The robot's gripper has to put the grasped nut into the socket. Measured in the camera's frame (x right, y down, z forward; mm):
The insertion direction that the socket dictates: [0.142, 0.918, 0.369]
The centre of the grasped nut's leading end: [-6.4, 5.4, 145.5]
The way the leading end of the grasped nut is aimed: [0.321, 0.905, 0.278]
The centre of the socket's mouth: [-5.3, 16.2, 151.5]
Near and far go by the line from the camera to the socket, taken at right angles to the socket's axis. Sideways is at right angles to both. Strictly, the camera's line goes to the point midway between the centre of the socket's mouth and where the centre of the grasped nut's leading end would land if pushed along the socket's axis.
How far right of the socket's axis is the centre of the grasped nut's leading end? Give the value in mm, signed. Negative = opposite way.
0
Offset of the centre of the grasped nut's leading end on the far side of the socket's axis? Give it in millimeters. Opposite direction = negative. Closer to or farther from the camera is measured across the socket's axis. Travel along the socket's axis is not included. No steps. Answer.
-2
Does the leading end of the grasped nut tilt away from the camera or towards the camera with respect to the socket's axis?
towards
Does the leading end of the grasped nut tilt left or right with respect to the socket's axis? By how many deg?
right, 10.0 degrees
